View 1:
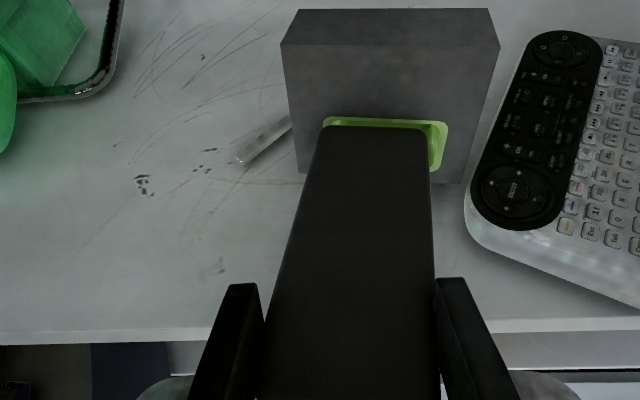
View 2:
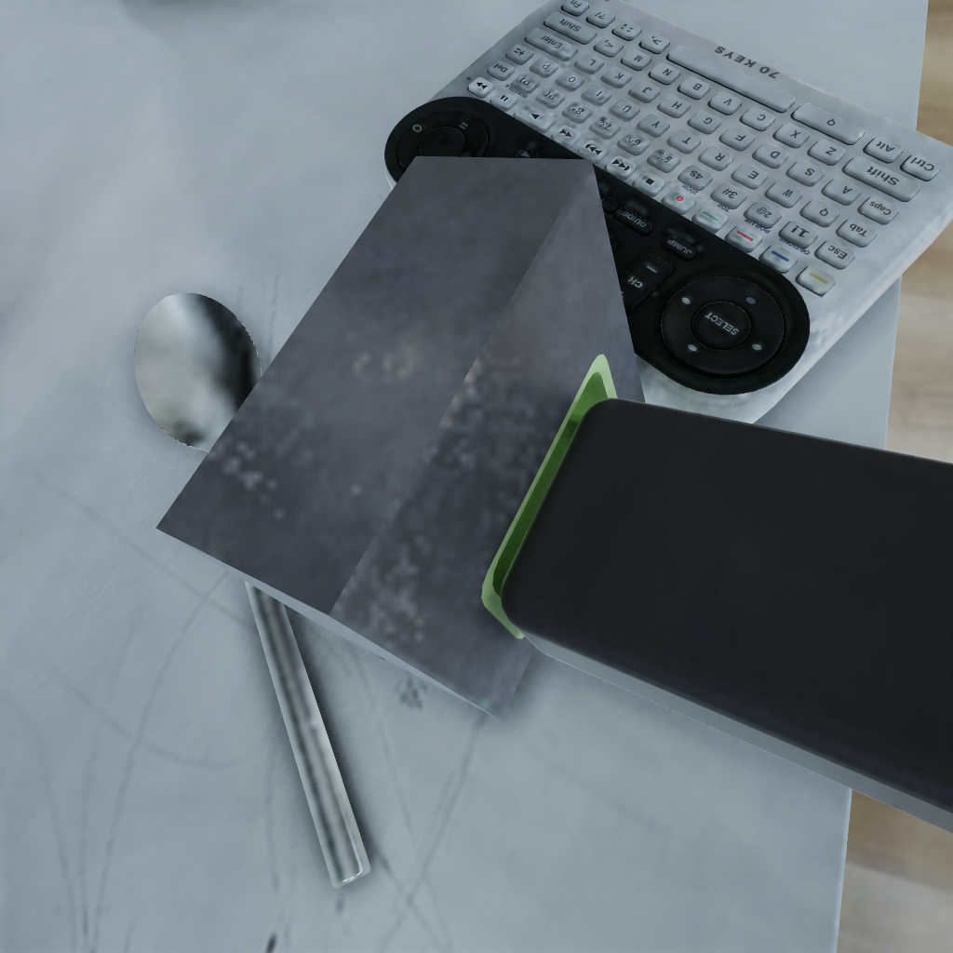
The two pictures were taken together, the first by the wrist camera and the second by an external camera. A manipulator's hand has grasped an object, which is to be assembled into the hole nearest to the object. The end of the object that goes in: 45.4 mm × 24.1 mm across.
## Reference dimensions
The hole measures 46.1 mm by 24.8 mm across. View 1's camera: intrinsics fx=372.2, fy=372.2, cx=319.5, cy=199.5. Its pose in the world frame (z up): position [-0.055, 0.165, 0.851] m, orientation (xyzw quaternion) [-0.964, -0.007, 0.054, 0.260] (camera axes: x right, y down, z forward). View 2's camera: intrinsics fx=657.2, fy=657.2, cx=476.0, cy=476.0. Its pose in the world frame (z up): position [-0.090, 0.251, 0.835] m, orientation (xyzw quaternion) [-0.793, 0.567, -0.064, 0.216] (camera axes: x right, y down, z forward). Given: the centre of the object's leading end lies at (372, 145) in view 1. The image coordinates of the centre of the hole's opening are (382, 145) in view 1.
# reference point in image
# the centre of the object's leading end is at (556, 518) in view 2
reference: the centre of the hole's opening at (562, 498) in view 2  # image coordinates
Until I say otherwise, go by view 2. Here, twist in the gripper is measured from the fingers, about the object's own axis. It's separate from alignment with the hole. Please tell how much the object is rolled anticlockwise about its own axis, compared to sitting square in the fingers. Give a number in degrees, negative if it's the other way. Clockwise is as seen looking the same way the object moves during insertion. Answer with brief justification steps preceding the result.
Across its leading end, its midline runs from (509, 617) to (598, 428)
Square in the fingers, that would run from (509, 618) to (598, 427)
So it's rolled about 1° clockwise
Final answer: -1
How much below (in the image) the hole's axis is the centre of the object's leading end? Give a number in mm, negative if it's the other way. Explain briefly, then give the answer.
Leading end at (556, 518), hole at (562, 498)
Gap along the axis ≈ 1.0 mm
Pushed straight in, it lands at (552, 516)
Its miss has a component of 20.7 px toward the bottom of the picture
Scale that way ≈ 5.3 px/mm
Offset = 20.7 / 5.3 = 3.9 mm
Final answer: 3.9
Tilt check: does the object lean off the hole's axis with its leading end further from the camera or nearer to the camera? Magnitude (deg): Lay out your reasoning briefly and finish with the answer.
If it were straight, the object would be seen about 68° from end-on
It's seen about 67° from end-on
Its tail end leans 68 - 67 = 1° nearer to the camera, so its leading end points further from the camera
Final answer: Further, 1°
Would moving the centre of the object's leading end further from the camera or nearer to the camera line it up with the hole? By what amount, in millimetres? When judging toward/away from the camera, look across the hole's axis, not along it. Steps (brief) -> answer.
View 2: leading end at (556, 518), hole at (562, 498)
View 1: leading end at (372, 145), hole at (382, 145)
Let g be the gap along the axis, d the offset away from view 2's camera, and s the offset downward in view 2
s ≈ 3.9 mm
In view 2 it looks 0.1 mm out along the axis: 0.93 g + 0.38 d - 0.01 s = 0.1
In view 1 it looks 0.3 mm out along the axis: 0.63 g + 0.73 d + 0.29 s = 0.3
Solving: g = 0.9 mm, d = -2.0 mm
Final answer: Further, 2.0 mm
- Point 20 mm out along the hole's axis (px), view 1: (379, 176)
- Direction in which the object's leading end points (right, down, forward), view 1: [0.17, -0.72, 0.68]
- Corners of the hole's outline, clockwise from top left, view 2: (597, 362), (618, 434), (528, 627), (487, 582)
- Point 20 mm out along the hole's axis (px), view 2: (664, 529)
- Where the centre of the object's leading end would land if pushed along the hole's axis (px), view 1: (372, 144)
